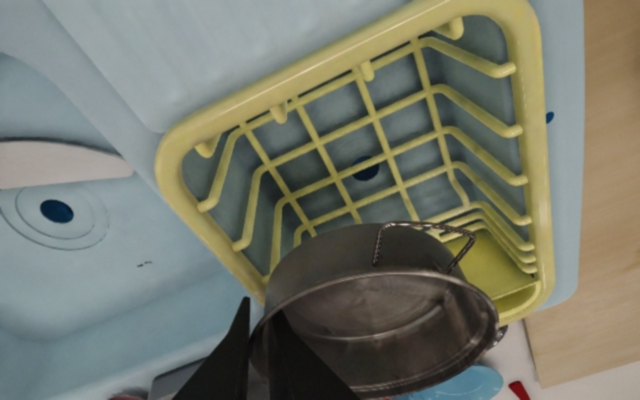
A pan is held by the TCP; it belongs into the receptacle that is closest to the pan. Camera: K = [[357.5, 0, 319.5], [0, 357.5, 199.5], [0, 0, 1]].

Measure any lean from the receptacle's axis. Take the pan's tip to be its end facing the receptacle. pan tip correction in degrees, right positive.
-2.7

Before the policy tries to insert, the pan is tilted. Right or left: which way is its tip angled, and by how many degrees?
Right, 2.7 degrees

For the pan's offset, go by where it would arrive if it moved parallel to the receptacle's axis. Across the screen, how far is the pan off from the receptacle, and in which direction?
19.1 mm to the left

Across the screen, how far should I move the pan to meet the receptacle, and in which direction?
19.1 mm to the right

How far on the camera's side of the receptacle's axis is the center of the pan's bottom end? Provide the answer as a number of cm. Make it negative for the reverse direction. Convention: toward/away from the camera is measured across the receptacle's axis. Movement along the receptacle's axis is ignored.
-1.25

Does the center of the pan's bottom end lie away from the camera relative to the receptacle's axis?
yes

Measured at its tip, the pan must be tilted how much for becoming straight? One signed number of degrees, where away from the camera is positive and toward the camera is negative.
+3.2°

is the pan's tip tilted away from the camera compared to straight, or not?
no

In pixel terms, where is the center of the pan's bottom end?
(361, 288)

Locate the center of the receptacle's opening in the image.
(393, 251)

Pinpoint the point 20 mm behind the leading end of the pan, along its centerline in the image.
(368, 326)

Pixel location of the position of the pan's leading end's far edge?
(378, 333)

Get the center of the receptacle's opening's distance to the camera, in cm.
16.9 cm

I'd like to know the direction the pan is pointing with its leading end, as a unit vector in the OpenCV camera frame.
[-0.06, -0.64, 0.77]

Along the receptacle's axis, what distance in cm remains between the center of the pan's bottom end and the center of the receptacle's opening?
0.53 cm

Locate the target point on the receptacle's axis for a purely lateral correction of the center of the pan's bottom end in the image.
(396, 259)

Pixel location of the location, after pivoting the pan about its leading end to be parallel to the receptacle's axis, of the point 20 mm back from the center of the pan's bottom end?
(370, 325)

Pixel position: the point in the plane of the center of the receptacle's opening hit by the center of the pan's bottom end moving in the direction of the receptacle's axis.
(359, 279)
